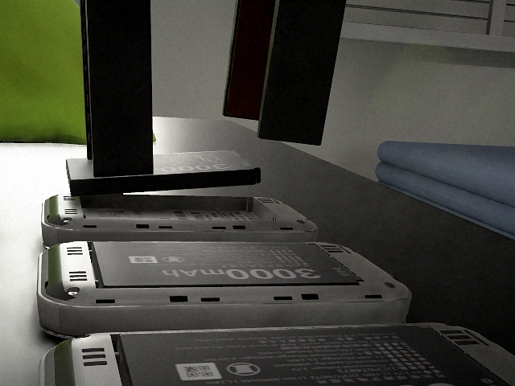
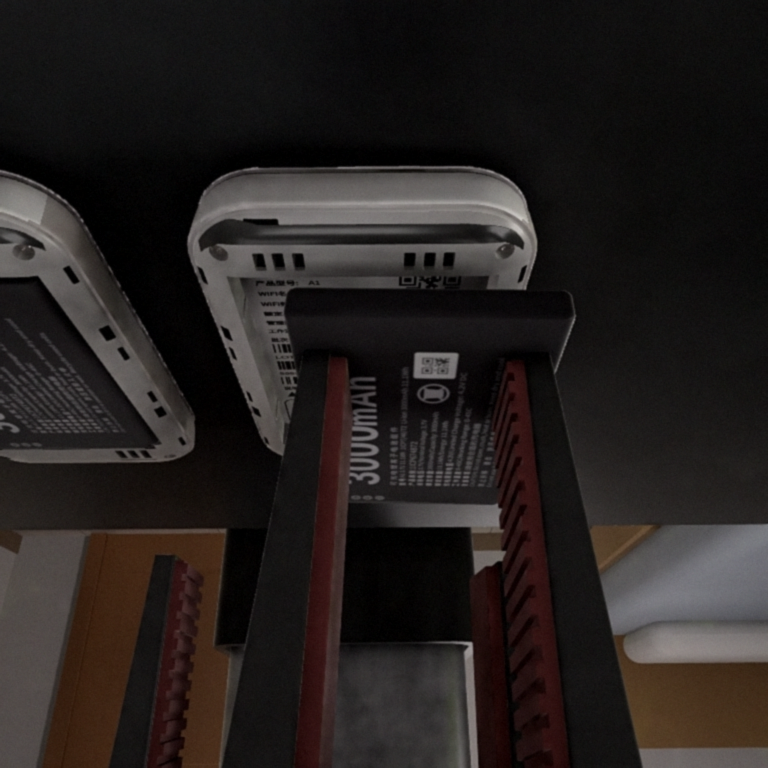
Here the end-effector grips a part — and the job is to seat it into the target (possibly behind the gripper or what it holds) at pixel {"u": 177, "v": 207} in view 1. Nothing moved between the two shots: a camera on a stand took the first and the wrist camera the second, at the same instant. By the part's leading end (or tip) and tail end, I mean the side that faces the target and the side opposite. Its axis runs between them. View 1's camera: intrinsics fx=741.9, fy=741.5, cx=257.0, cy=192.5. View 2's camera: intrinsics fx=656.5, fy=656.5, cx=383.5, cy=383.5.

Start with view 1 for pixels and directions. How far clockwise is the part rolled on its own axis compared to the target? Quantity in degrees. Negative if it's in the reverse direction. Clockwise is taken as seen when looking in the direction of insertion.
-0.6
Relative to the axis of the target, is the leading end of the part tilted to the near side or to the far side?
far side
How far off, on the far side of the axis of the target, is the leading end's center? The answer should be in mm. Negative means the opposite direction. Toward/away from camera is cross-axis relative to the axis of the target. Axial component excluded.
11
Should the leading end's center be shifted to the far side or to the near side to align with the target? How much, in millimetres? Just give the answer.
11 mm to the near side
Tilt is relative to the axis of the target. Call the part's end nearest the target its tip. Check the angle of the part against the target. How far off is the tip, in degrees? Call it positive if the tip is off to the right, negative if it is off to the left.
+4.7°
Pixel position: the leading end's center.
(160, 178)
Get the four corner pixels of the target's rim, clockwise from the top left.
(77, 193), (252, 197), (285, 221), (82, 219)
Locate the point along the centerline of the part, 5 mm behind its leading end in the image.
(160, 167)
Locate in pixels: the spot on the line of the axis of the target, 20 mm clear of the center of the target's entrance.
(179, 159)
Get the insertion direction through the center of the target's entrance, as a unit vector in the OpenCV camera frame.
[-0.07, 0.98, 0.18]
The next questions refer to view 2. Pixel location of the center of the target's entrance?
(367, 379)
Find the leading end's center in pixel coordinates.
(420, 405)
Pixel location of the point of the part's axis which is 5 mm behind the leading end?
(420, 425)
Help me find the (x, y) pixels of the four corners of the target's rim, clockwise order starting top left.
(223, 273), (501, 272), (458, 446), (282, 447)
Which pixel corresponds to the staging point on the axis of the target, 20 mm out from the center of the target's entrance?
(367, 459)
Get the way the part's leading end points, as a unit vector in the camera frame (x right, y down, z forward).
[0.02, -0.83, 0.56]
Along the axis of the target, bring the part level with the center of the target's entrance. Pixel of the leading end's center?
(418, 366)
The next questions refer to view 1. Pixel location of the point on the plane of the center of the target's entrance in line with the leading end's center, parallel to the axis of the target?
(159, 201)
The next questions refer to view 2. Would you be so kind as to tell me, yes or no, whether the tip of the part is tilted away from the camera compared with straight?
Yes
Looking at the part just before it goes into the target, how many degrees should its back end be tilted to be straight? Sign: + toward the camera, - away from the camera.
-5.1°
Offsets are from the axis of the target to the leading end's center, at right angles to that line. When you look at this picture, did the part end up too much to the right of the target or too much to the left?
right
